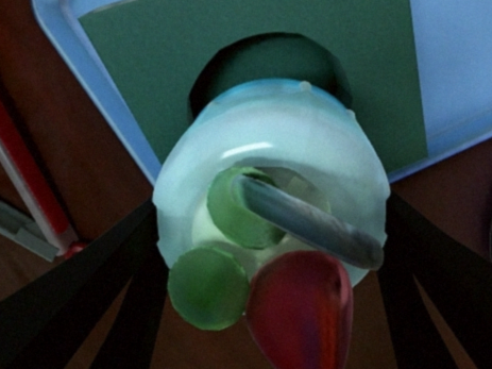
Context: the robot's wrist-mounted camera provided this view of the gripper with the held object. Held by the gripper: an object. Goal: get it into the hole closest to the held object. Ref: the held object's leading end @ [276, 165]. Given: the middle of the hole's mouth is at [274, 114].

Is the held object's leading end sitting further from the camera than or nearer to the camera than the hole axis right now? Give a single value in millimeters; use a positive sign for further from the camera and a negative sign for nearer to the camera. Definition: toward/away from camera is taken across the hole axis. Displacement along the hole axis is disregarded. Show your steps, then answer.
Leading end at [276, 165], hole at [274, 114]
Gap along the axis ≈ 21.8 mm
Pushed straight in, it lands at [266, 136]
Its miss has a component of 17.8 px further from the camera
Scale that way ≈ 2.08 px/mm
Offset = 17.8 / 2.08 = 8.6 mm
=> 8.6

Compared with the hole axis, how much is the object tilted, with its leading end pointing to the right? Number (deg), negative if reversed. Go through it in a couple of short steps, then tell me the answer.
Leading end at [276, 165]
50 mm back along its center line: [272, 280]
If it were straight, that would be at [317, 287]
The difference has a component of 39.1 px to the left
At about 4.49 px/mm, that's 39.1 / 4.49 = 8.7 mm
Its rear end leans asin(8.7 / 50) = 10° that way, so its leading end points to the right
=> 10

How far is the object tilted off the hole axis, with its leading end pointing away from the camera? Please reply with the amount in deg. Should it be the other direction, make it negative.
8

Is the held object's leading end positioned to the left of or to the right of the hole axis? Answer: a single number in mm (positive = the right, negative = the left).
-6.2
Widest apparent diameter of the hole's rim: 169 px
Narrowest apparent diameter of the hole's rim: 148 px
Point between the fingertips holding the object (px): [275, 196]
